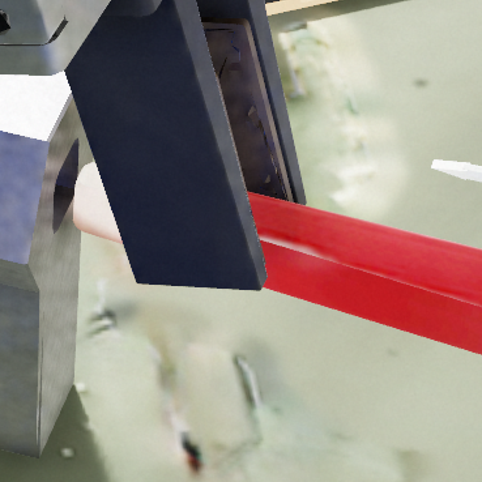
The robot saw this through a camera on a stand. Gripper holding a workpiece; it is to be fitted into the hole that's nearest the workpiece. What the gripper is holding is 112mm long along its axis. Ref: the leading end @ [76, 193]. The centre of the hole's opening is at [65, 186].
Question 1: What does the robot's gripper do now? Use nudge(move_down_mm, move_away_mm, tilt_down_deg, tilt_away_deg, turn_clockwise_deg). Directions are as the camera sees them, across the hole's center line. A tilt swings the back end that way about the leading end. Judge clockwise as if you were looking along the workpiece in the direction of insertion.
nudge(-0.9, -8.9, -1, 0, 0)
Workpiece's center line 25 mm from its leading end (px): [198, 225]
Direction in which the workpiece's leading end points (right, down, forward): [-0.95, -0.25, 0.18]
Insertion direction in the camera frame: [-0.96, -0.23, 0.18]
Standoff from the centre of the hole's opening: 0 mm
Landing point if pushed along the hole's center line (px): [74, 192]
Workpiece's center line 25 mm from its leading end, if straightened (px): [199, 221]
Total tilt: 1°
